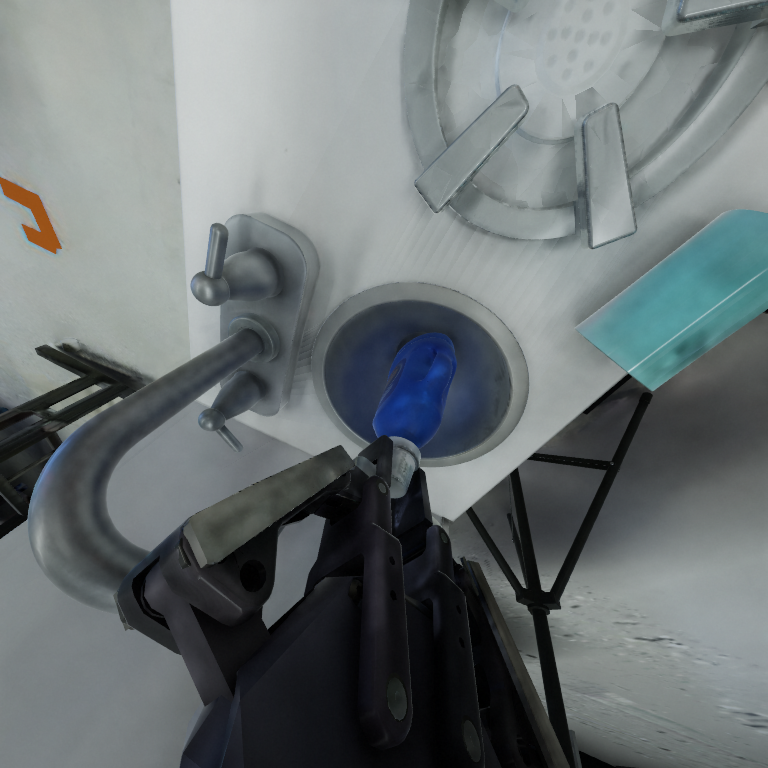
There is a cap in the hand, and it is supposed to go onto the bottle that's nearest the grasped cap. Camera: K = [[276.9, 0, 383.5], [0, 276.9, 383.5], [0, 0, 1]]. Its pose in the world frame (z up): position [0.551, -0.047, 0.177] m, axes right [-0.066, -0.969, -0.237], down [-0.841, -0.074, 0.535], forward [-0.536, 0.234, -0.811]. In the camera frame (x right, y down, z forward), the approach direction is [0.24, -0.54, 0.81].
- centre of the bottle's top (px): [403, 440]
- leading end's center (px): [399, 451]
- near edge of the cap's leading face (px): [403, 437]
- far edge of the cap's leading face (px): [395, 465]
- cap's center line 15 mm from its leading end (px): [392, 472]
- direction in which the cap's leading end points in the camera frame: [0.28, -0.55, 0.79]
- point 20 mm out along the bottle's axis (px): [396, 465]
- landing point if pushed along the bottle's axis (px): [403, 437]
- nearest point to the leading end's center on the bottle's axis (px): [399, 455]
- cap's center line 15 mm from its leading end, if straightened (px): [394, 472]
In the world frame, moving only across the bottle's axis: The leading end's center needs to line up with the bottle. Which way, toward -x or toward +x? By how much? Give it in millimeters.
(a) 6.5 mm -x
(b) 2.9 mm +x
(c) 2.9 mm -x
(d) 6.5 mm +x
c
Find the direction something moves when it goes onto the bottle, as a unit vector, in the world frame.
[0.00, 0.00, -1.00]
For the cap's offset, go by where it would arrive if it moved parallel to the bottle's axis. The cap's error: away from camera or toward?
Toward the camera.
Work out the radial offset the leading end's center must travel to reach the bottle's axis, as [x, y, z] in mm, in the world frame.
[-2.9, 0.0, 0.0]
